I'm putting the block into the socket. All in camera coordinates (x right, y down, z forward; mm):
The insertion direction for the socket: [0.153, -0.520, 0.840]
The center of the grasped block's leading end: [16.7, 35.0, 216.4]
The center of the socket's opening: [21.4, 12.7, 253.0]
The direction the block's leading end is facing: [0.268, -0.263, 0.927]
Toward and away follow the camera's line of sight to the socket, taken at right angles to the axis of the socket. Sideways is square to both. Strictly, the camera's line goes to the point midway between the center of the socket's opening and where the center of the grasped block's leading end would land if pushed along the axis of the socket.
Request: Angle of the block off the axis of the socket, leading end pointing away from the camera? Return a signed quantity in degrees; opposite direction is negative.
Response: 15

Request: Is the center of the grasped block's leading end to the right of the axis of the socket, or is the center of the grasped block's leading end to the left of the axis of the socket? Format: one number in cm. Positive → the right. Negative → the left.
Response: 0.2

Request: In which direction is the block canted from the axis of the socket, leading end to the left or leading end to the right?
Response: right

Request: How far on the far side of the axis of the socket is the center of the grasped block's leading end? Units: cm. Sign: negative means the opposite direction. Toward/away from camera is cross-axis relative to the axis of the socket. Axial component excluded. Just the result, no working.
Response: 0.0
